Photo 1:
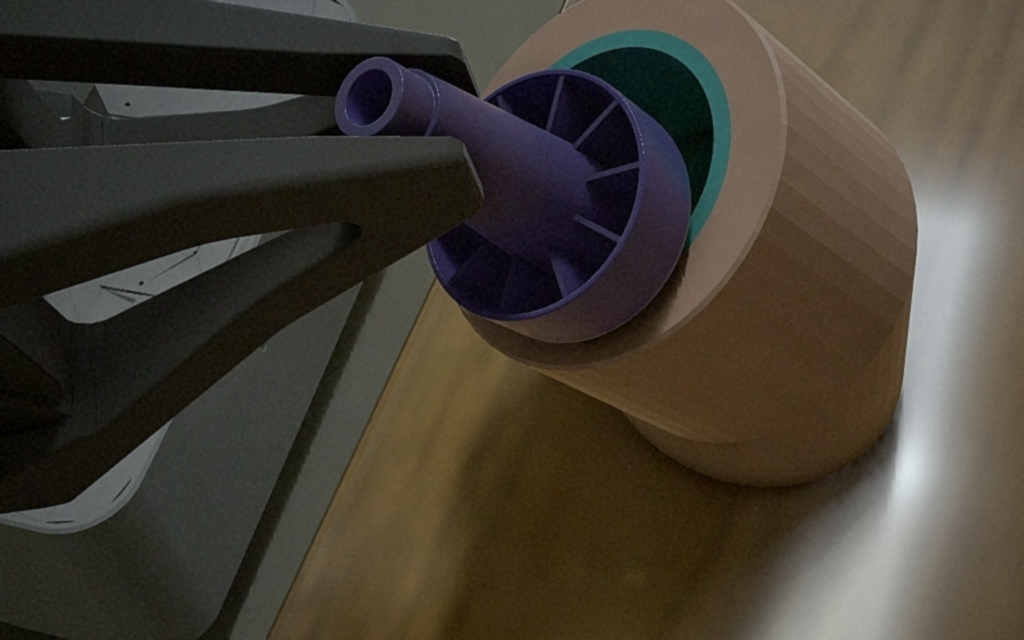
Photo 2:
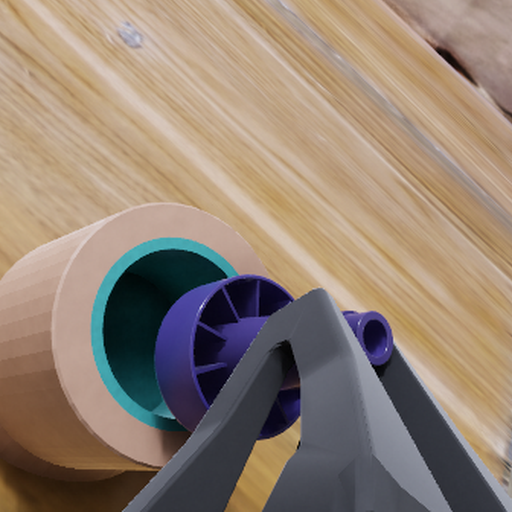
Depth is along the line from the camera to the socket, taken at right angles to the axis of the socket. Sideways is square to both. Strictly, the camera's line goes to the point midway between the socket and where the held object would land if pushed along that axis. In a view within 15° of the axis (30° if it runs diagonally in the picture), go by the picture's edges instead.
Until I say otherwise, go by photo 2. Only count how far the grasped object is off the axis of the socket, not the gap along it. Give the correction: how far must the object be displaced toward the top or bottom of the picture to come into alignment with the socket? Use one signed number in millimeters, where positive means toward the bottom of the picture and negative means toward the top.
-8.0 mm

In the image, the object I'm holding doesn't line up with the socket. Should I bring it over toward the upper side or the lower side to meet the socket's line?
upper

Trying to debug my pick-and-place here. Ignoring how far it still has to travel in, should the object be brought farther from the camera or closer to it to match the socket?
Closer

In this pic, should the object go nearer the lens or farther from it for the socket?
Nearer

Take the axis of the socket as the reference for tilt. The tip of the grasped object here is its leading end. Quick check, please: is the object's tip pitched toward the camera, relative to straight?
Yes

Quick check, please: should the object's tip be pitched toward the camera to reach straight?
No

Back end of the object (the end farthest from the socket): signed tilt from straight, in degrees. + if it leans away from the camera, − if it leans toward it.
4°
